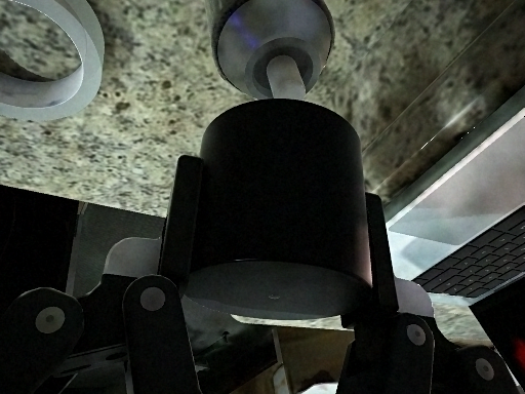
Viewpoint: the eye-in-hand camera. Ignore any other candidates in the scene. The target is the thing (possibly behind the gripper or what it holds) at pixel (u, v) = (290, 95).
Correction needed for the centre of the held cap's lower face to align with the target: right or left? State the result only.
Right
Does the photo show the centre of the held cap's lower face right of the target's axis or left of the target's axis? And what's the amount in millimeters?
Left, 9.0 mm
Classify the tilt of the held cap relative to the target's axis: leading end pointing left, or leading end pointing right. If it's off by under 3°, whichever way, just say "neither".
Right
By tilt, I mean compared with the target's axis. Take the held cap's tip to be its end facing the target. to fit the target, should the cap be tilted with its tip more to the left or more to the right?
left
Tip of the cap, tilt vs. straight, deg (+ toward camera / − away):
4°
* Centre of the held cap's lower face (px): (280, 154)
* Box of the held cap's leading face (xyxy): [201, 98, 361, 195]
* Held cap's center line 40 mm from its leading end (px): (274, 271)
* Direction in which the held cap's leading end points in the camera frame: [0.06, -0.86, 0.51]
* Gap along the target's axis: 27.0 mm
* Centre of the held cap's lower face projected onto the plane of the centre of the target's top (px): (266, 102)
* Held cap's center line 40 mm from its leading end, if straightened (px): (309, 261)
